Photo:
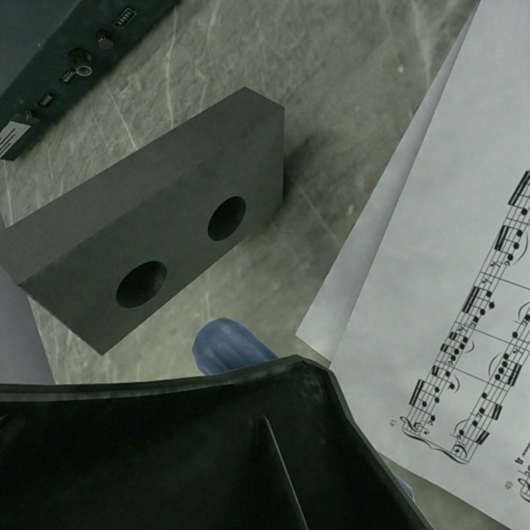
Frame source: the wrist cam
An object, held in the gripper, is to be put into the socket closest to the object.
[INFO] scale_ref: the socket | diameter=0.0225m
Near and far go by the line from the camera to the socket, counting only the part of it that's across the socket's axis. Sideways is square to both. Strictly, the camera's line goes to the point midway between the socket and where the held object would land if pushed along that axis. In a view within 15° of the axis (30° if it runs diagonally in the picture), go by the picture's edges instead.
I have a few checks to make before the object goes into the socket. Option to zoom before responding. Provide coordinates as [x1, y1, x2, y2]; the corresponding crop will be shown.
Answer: [80, 190, 270, 380]
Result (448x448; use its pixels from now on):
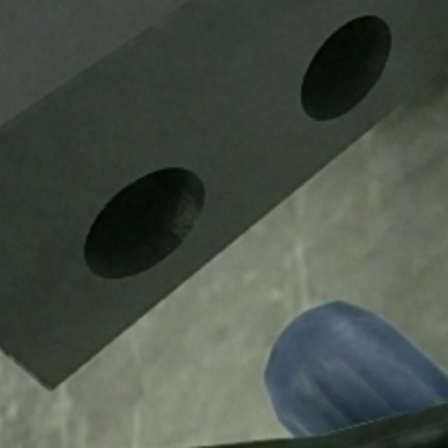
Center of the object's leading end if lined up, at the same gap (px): (283, 358)

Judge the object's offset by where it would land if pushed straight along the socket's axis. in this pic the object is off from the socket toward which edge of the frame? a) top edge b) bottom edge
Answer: a

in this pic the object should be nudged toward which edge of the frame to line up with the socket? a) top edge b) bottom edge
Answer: b
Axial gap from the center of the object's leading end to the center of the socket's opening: 34.0 mm
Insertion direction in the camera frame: [-0.73, -0.57, 0.39]
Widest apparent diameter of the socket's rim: 143 px
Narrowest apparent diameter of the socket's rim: 80 px
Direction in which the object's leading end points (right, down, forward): [-0.73, -0.57, 0.38]
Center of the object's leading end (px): (297, 334)
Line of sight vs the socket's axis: 55°
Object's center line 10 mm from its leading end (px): (344, 379)
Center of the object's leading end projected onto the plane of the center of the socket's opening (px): (159, 201)
